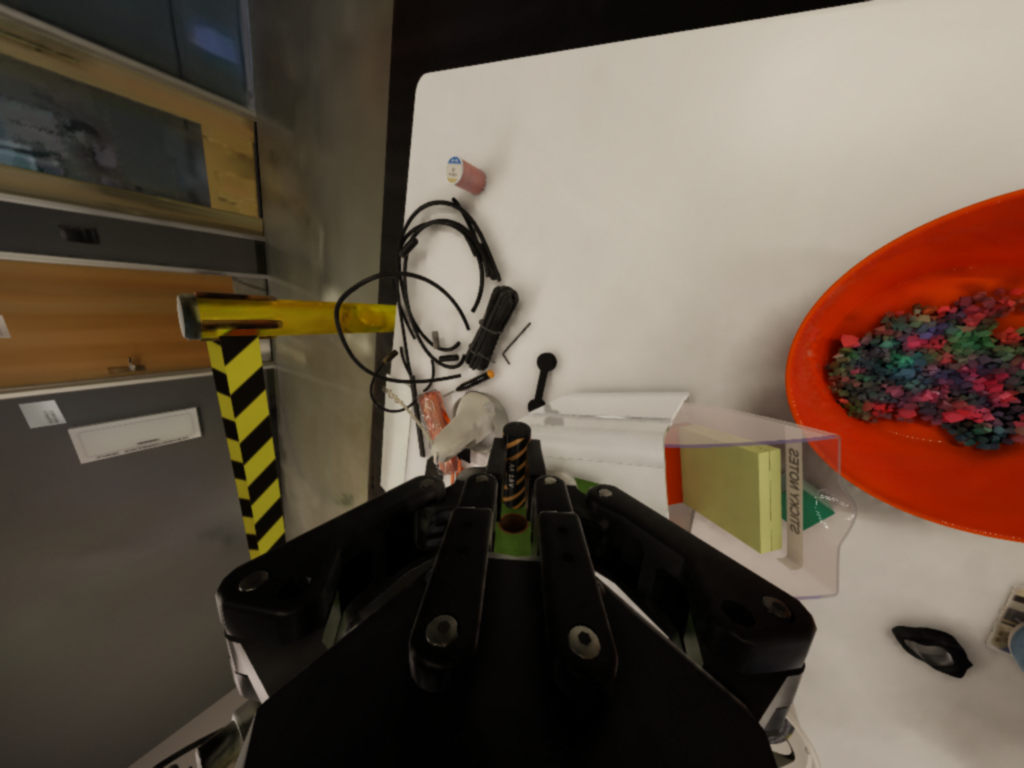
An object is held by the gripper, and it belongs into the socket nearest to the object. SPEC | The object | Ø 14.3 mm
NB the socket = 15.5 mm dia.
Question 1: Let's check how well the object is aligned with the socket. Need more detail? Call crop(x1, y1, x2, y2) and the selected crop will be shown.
crop(440, 430, 600, 590)
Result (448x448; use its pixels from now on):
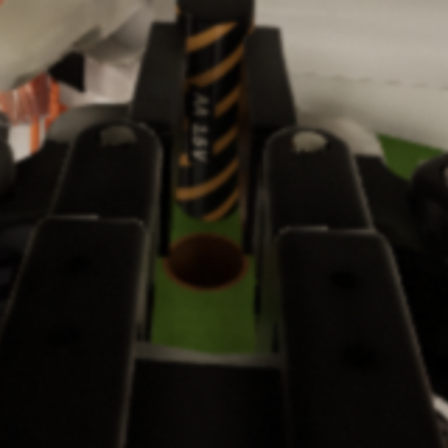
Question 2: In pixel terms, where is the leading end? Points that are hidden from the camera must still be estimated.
(208, 199)
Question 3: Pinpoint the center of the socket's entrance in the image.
(205, 260)
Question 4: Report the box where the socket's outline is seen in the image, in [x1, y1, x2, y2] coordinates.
[167, 235, 243, 288]
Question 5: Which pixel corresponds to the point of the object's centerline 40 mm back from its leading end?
(214, 41)
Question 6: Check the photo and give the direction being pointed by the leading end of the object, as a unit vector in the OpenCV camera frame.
[-0.02, 0.90, 0.44]
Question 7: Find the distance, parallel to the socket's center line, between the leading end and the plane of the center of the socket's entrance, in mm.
11.3 mm
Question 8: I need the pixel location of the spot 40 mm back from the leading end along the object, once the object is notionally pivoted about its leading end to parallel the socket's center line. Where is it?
(213, 17)
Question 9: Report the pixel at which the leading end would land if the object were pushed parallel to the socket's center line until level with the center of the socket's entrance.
(207, 247)
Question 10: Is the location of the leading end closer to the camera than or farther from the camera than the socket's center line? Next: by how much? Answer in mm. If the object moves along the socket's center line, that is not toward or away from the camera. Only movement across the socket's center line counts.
Farther, 4.1 mm
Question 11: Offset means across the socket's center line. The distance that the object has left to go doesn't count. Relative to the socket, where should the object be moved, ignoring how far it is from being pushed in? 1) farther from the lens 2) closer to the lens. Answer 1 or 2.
2
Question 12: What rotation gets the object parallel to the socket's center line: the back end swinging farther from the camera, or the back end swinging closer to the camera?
Farther
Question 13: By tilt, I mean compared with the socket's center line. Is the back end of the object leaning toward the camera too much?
Yes
